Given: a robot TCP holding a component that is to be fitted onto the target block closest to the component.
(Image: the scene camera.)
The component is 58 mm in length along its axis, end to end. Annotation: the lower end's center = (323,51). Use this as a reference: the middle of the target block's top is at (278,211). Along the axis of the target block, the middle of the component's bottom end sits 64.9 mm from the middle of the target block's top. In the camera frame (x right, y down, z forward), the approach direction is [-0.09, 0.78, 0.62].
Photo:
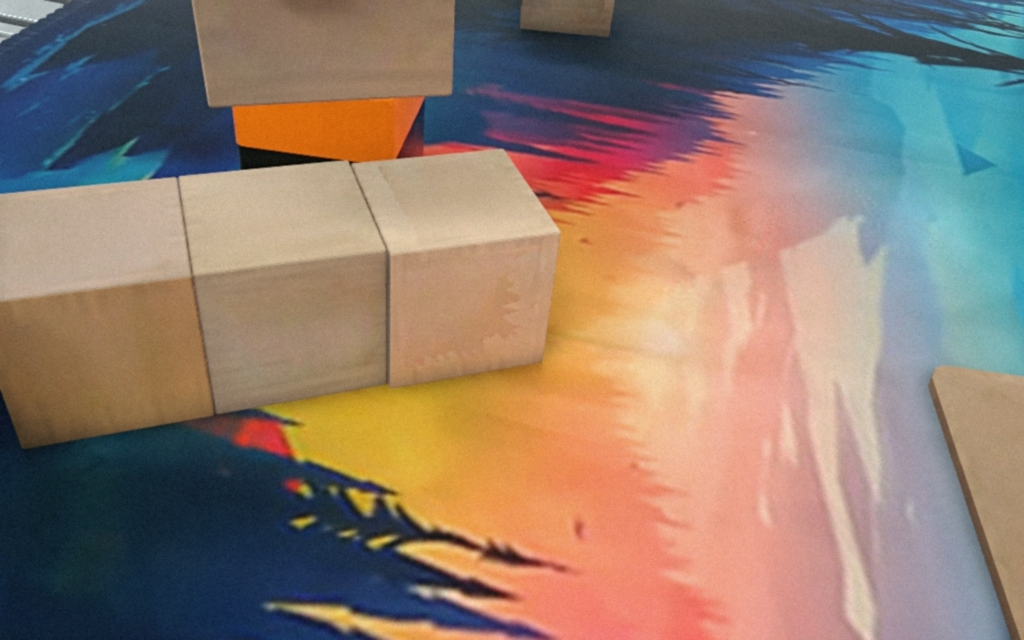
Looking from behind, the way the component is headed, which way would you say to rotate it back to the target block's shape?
Counterclockwise.
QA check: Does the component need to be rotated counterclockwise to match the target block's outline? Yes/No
Yes
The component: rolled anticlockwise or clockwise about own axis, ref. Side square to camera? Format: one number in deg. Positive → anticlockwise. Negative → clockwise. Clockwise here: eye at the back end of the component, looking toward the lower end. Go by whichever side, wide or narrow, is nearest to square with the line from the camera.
4
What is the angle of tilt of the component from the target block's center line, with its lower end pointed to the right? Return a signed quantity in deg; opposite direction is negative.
1
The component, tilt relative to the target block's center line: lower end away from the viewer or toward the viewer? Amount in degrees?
away, 1°
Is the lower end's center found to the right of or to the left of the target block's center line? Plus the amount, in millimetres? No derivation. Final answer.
right, 16.0 mm
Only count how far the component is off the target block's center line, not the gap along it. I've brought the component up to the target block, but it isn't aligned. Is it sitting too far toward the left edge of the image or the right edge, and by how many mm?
The right edge, 16.0 mm
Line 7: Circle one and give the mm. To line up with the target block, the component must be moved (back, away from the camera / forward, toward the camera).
Back, away from the camera, 24.9 mm
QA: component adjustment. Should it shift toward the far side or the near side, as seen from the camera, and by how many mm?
Far side, 24.9 mm
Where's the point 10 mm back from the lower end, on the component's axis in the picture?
(320,15)
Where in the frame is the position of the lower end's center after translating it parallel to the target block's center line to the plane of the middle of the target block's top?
(332,252)
